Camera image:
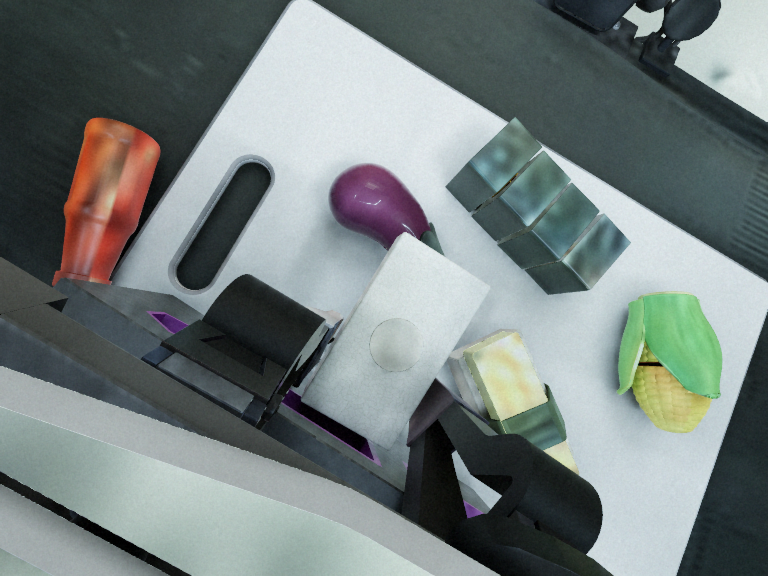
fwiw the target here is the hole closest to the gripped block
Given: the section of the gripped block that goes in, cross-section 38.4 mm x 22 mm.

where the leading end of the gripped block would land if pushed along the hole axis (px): [337, 428]
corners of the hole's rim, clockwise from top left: [284, 386], [366, 438], [374, 461], [276, 398]
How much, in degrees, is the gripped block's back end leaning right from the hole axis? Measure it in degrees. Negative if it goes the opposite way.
-1.1
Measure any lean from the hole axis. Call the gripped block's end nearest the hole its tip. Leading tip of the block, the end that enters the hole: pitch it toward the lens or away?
Toward the lens
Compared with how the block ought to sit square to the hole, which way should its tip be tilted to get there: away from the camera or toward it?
Toward it
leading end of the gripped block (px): [345, 415]
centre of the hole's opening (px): [326, 420]
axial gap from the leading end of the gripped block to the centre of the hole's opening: 5.8 mm
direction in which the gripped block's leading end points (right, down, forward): [-0.53, 0.85, 0.01]
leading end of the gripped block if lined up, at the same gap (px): [334, 407]
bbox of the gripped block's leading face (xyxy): [298, 382, 389, 453]
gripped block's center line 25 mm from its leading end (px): [379, 361]
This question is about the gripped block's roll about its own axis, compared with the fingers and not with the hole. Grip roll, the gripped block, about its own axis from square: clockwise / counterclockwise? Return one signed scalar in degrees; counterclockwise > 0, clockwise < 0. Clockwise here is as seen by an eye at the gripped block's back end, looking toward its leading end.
-0.2
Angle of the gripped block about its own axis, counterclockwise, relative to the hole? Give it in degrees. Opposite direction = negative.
0.5
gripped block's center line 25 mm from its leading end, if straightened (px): [380, 361]
